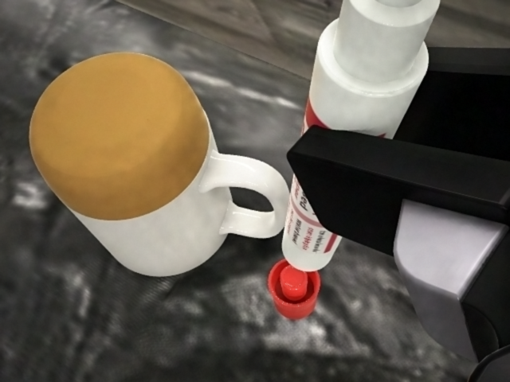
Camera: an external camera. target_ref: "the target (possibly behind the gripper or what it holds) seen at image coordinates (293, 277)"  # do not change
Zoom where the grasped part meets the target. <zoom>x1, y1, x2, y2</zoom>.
<zoom>250, 170, 390, 310</zoom>
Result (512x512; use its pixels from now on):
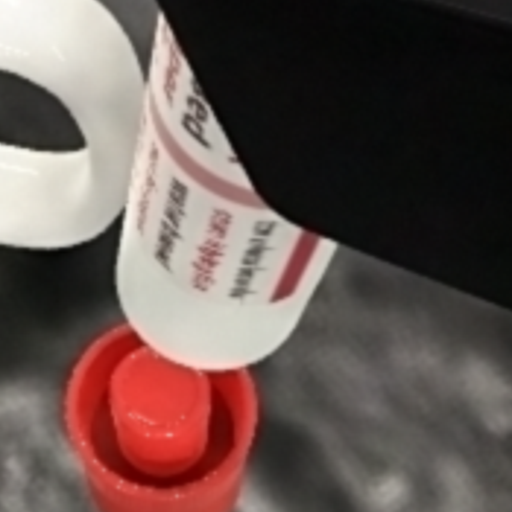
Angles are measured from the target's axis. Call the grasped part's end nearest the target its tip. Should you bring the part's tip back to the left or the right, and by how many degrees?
The right, 6°
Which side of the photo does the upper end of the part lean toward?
The right.
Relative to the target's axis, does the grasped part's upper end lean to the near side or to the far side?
near side
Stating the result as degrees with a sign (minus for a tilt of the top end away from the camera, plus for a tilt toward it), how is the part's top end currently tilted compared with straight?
+3°
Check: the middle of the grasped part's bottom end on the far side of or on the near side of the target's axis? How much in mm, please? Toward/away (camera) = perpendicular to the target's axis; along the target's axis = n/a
far side, 5.5 mm
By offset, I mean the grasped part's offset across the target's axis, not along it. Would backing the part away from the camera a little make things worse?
Yes
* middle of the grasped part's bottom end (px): x=209, y=281
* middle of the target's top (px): x=159, y=390
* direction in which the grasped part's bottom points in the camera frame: [-0.01, 0.43, 0.90]
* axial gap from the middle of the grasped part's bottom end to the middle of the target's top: 14.1 mm
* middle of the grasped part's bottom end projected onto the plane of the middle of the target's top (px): x=209, y=335
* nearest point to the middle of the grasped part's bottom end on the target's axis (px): x=156, y=340
